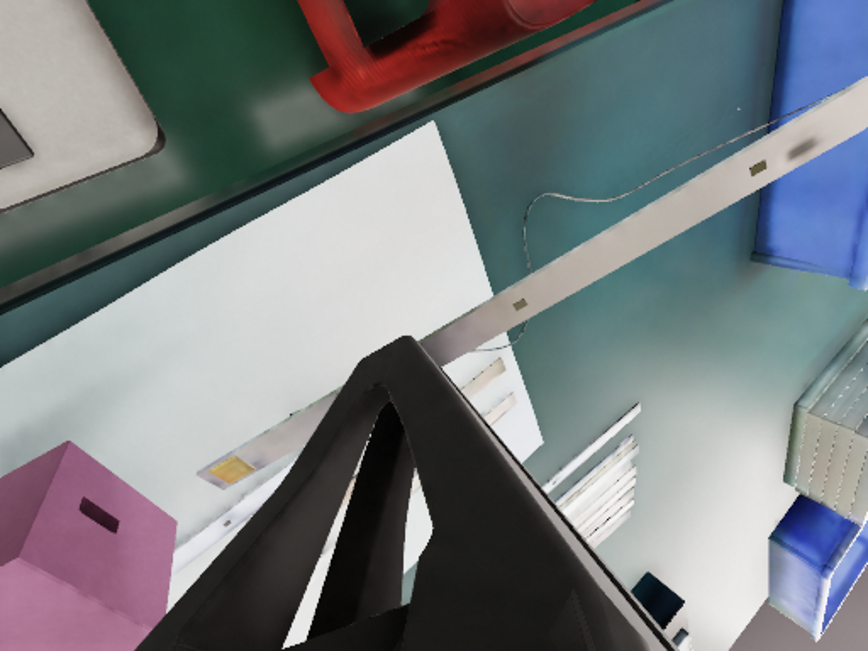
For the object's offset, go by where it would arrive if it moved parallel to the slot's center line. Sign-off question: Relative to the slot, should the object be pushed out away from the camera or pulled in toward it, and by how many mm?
In toward the camera, 4.8 mm
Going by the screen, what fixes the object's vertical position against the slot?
Bring it higher
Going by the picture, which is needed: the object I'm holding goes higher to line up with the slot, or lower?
higher
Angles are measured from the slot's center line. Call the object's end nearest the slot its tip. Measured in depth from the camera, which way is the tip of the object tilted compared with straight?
Away from the camera
